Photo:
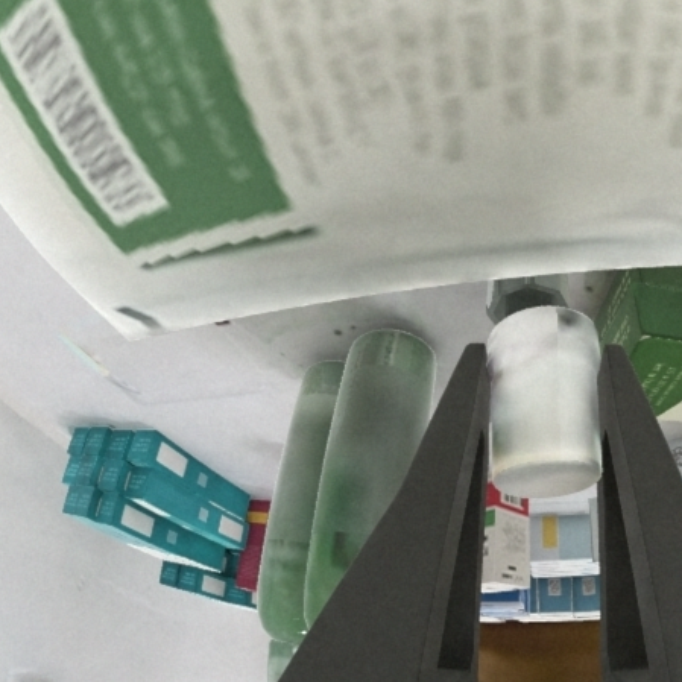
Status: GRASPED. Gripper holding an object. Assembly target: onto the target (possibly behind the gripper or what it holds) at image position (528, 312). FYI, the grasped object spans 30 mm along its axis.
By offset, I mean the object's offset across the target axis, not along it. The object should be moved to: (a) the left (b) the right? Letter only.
a
